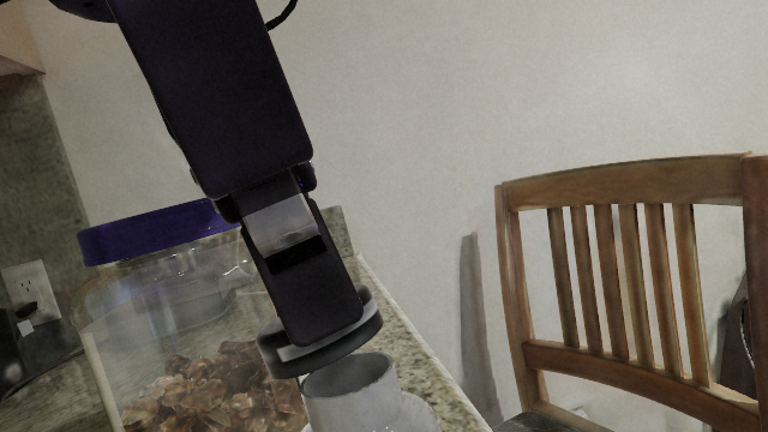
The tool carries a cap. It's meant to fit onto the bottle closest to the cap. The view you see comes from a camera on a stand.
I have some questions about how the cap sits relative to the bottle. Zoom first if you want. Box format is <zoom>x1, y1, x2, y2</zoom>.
<zoom>190, 202, 420, 432</zoom>
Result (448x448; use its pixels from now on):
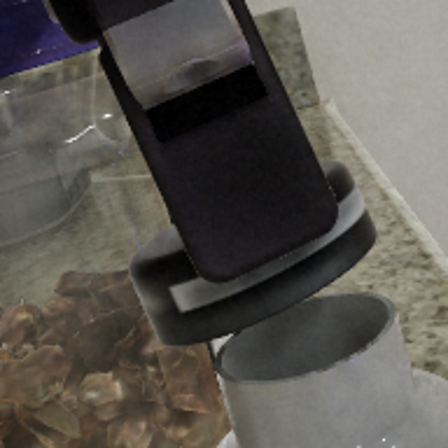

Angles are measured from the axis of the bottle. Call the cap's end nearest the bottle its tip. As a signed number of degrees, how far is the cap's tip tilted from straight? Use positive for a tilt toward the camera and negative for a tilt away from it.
+6°

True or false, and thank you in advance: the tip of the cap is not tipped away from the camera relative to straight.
True

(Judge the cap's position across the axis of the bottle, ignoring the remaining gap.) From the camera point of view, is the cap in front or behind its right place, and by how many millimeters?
Behind, 2 mm

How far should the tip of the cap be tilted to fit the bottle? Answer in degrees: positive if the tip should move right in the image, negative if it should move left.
-8°

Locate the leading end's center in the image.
(270, 283)

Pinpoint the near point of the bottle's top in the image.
(318, 373)

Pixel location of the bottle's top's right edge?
(394, 304)

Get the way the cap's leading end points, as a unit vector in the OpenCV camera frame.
[0.40, 0.91, 0.04]

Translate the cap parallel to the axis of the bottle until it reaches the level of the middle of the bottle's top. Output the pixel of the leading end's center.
(285, 335)

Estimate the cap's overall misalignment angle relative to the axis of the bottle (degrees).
10
